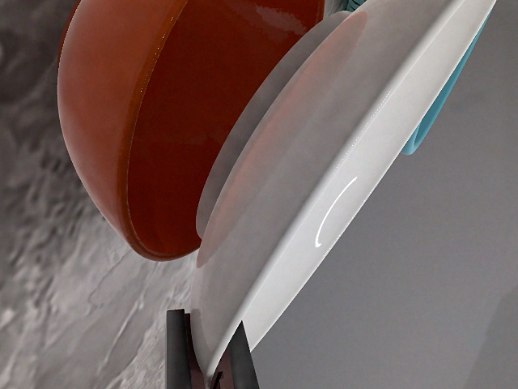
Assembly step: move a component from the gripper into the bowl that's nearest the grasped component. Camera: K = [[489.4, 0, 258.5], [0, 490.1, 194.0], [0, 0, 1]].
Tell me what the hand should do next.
Tilt the component's tail end 8° up in the image and 2° closer to the camera, pivoting on its leading end. Shift the component 0.0030 m up in the image and 0.0078 m closer to the camera. Then push it straight in.
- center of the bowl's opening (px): [243, 106]
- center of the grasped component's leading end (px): [281, 134]
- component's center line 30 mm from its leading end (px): [356, 184]
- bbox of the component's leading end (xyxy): [195, 10, 356, 240]
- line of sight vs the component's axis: 75°
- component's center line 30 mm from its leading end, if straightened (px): [362, 172]
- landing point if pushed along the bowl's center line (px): [247, 118]
